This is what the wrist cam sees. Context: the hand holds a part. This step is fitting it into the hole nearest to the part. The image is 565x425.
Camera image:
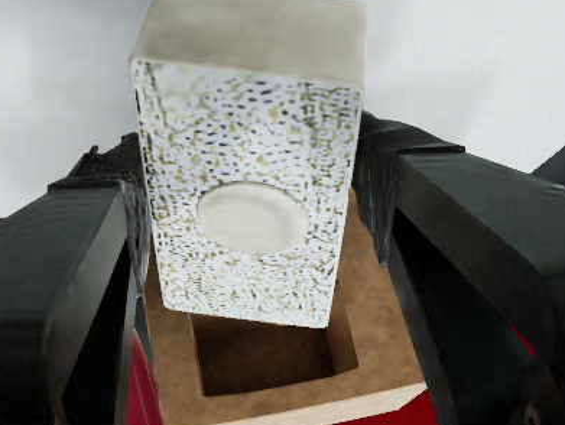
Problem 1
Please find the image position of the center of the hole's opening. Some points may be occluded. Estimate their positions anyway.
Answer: (272, 338)

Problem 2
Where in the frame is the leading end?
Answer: (251, 279)

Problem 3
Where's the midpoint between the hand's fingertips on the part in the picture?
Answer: (245, 133)

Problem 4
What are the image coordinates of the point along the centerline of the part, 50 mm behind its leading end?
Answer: (252, 123)

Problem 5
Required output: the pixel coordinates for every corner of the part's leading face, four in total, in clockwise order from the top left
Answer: (182, 231), (334, 249), (326, 330), (163, 309)

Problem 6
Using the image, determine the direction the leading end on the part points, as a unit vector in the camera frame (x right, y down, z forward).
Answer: [0.01, 0.68, 0.73]

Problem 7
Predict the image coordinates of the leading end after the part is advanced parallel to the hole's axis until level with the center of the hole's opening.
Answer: (251, 293)

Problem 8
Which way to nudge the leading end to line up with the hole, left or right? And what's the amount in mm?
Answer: right, 5.0 mm

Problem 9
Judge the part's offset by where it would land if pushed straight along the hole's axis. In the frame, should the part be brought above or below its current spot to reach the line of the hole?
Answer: Below

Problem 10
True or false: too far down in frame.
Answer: False

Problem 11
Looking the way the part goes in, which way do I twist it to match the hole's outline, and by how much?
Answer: Counterclockwise, 19°

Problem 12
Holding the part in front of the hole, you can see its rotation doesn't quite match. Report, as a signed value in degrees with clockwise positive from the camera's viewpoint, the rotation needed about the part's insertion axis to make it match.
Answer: -19 degrees

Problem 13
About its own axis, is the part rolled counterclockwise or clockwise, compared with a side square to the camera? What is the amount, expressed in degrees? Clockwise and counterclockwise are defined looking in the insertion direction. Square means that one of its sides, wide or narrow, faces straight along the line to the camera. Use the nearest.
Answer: clockwise, 8°

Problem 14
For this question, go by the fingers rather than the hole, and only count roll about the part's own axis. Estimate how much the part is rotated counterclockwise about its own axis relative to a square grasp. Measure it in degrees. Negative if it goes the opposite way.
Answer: -14

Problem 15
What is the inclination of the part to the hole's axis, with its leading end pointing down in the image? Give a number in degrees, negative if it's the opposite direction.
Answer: 16

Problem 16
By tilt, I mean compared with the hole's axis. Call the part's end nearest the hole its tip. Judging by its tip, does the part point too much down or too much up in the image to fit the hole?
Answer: down
